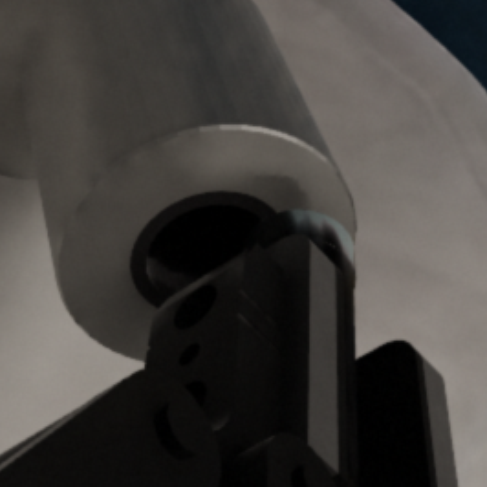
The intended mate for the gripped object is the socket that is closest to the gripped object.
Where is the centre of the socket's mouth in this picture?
(210, 256)

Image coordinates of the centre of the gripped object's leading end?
(299, 253)

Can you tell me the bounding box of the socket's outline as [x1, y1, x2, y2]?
[146, 204, 273, 305]

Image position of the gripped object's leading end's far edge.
(311, 294)

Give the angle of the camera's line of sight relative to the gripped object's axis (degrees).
39

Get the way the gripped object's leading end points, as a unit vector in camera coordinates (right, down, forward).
[0.02, -0.65, 0.76]

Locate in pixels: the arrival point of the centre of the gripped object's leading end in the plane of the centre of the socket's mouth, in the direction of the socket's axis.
(284, 217)

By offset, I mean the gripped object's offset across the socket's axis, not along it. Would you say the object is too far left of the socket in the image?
No

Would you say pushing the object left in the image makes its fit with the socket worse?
No

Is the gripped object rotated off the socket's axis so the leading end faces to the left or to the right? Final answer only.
Right

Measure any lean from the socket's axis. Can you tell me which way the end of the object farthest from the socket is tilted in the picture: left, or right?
Left

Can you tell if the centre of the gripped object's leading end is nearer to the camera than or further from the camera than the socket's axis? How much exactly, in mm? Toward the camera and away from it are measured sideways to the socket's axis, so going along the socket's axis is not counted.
2.1 mm nearer

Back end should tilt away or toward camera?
away
